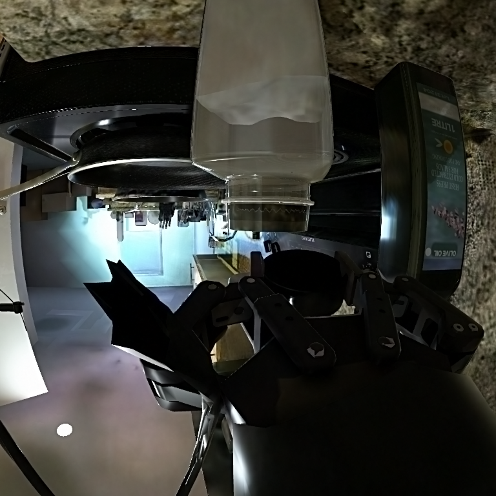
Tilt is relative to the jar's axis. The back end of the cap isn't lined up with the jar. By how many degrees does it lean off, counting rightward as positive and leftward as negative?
-2°
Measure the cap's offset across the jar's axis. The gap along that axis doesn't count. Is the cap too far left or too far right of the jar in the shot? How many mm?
Right, 23.5 mm
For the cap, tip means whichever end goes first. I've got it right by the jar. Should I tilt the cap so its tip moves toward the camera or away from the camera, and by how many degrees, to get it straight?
Tip away from the camera, 16°
